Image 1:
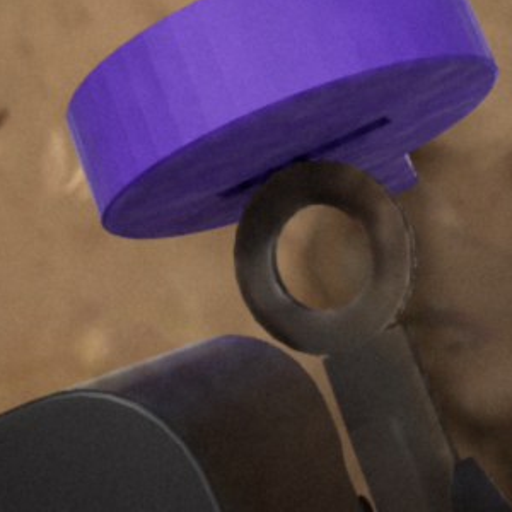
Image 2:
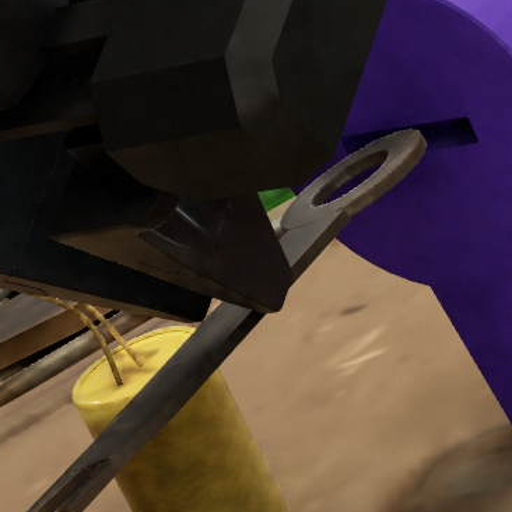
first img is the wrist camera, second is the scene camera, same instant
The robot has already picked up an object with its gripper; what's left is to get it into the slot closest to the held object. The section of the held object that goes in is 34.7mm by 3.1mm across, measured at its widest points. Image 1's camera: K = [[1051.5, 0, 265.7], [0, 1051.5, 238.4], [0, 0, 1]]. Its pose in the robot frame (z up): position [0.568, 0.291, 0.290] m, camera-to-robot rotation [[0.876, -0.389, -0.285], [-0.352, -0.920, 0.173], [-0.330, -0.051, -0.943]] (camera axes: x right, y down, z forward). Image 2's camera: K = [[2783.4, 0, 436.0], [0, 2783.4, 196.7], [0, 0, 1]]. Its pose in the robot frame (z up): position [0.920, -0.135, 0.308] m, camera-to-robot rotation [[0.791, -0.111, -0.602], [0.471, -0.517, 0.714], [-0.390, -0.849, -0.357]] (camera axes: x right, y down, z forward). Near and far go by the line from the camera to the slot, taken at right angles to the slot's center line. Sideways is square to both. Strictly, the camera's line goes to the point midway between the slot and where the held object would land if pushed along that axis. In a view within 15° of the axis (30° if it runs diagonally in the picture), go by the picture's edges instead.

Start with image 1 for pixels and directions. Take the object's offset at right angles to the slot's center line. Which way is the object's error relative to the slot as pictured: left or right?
Left

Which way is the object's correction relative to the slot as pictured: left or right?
Right

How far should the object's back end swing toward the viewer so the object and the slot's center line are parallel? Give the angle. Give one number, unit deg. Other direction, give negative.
1.7

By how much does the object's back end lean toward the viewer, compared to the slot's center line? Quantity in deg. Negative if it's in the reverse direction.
-1.7

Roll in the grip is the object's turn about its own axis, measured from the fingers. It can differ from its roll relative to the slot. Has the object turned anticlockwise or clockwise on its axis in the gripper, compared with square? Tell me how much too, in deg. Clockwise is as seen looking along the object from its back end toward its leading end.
anticlockwise, 10.1°

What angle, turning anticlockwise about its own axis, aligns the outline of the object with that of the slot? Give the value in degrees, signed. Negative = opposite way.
-10.6

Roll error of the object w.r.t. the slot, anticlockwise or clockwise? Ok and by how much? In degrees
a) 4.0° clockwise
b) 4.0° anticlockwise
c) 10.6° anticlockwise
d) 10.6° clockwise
c

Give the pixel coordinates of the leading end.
x=286, y=168

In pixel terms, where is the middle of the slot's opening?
x=302, y=159

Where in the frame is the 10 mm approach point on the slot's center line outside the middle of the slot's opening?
x=320, y=203

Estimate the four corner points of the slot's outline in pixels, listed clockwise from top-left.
x=214, y=195, x=384, y=116, x=392, y=121, x=226, y=198

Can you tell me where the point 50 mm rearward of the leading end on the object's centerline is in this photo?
x=376, y=400

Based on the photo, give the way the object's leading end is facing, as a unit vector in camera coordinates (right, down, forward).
[-0.35, -0.93, 0.14]

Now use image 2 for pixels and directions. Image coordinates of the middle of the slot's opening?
x=408, y=140

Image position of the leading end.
x=393, y=139

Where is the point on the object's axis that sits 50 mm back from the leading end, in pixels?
x=286, y=256

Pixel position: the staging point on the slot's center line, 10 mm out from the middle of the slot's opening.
x=388, y=161

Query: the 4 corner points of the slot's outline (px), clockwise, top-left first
x=339, y=137, x=467, y=116, x=479, y=142, x=351, y=162

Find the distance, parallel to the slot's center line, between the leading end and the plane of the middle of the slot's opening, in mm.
0.6 mm

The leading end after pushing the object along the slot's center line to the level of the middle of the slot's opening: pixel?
x=395, y=137

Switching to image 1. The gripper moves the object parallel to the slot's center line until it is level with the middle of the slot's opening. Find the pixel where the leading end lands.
x=285, y=165

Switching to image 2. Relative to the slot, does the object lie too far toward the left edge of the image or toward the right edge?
It lies too far toward the left edge.

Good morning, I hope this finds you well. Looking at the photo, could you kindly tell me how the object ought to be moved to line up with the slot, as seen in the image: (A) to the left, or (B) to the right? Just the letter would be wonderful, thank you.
B

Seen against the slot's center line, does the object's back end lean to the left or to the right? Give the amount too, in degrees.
right, 1.0°
